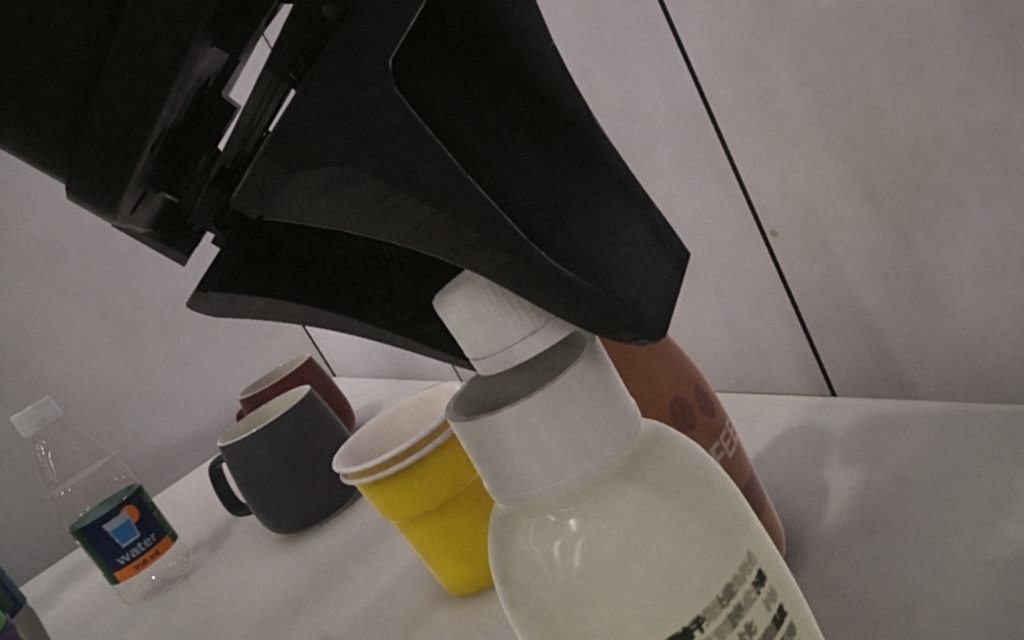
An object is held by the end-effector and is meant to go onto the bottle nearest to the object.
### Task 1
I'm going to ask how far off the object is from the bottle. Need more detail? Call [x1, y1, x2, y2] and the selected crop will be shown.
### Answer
[310, 110, 720, 520]
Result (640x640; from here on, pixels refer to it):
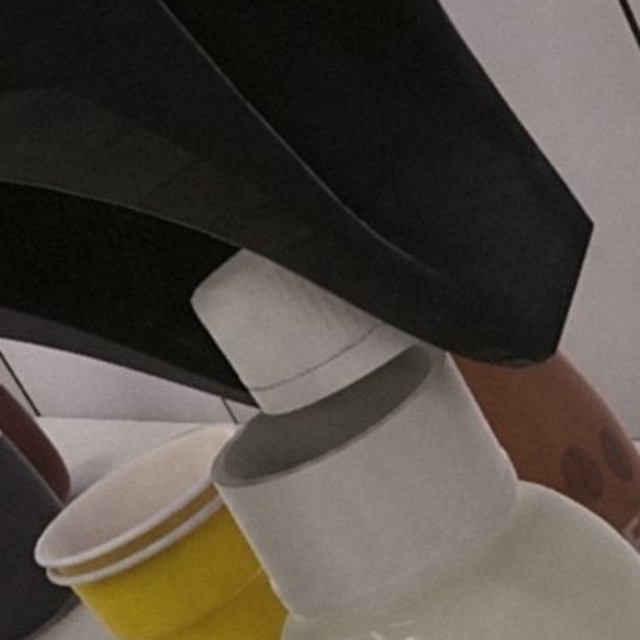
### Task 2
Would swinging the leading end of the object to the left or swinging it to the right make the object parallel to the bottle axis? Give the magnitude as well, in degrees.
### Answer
6 degrees left
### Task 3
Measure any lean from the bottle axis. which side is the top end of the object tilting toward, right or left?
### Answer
left
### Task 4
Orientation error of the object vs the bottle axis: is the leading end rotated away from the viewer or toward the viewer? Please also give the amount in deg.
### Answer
4 degrees toward
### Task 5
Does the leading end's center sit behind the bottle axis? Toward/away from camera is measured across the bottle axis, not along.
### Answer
yes
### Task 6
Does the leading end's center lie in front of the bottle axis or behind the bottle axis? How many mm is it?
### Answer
7.2 mm behind
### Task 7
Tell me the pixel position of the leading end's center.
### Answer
(385, 323)
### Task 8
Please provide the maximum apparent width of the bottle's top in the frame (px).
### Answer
268
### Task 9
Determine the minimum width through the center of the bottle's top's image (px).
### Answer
79
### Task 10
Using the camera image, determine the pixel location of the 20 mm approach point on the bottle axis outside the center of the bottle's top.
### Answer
(248, 271)
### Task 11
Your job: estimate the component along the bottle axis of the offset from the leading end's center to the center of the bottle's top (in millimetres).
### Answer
4.1
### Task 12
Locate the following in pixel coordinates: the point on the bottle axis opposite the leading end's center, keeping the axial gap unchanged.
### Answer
(310, 381)
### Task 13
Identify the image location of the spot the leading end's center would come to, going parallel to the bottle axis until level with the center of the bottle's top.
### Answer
(400, 350)
